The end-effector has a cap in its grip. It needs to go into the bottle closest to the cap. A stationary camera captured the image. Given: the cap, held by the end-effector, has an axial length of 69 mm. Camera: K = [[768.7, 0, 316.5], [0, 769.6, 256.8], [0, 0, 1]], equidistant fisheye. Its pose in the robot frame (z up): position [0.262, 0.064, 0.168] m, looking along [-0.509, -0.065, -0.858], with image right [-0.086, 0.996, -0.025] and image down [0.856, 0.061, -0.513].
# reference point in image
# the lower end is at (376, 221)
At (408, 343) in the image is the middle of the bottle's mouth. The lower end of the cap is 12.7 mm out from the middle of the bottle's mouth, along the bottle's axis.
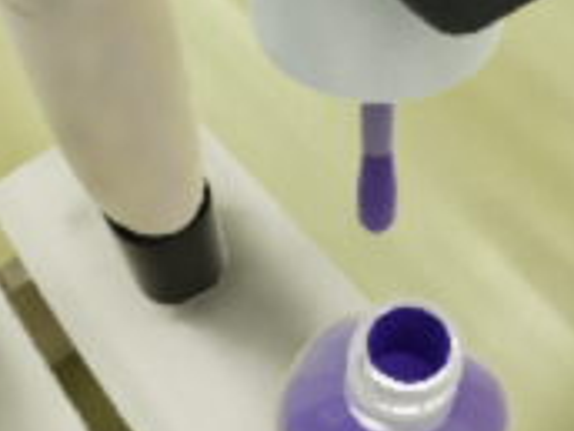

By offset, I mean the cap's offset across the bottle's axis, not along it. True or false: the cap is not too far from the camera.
False
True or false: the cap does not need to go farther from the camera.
True
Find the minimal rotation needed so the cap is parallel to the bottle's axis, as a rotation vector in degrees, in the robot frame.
[-2, -2, 0]
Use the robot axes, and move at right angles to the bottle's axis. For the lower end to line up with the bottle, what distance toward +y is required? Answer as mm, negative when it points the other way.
4
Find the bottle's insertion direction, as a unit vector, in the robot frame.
[0.00, 0.00, -1.00]
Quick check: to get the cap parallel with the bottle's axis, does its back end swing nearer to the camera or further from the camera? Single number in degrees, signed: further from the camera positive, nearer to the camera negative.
2
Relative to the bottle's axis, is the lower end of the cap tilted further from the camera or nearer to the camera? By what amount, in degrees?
further, 2°
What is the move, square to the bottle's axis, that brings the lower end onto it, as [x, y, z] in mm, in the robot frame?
[7.1, 4.4, 0.0]
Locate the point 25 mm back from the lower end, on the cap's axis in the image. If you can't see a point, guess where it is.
(377, 38)
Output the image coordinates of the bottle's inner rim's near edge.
(404, 382)
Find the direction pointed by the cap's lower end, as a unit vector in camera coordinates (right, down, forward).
[0.06, 0.48, 0.87]
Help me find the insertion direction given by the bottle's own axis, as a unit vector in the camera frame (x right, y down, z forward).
[0.02, 0.51, 0.86]
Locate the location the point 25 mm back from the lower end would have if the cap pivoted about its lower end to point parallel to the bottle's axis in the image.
(389, 30)
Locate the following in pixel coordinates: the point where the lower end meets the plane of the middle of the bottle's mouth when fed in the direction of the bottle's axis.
(371, 284)
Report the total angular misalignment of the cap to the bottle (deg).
3°
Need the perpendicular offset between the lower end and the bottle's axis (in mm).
8 mm
